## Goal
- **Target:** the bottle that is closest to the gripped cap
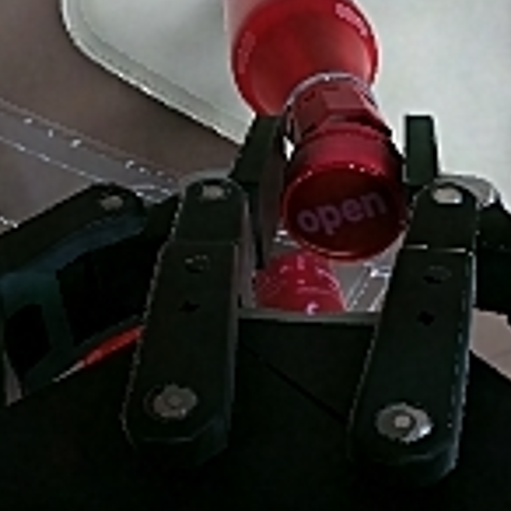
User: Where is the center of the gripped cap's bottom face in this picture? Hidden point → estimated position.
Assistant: (346,176)
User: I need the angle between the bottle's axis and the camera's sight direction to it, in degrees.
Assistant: 31°
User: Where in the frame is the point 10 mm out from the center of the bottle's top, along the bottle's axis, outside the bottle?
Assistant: (355,170)
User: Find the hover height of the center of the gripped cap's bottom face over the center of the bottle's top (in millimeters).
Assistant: 4 mm
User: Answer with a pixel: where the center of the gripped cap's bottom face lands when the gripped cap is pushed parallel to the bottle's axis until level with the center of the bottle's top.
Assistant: (342,168)
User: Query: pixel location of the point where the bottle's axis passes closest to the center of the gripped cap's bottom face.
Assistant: (350,158)
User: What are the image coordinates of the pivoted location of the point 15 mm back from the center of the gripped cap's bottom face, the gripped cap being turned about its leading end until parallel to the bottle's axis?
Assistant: (361,209)
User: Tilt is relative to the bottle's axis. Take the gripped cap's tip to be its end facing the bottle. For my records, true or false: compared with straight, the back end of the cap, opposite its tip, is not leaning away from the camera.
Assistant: True
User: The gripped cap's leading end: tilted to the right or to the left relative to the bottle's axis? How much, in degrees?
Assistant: Right, 14°
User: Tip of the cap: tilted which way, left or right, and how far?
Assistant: 14° to the right
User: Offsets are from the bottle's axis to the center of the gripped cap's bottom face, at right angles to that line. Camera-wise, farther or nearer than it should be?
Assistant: Farther
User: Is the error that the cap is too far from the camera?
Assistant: Yes
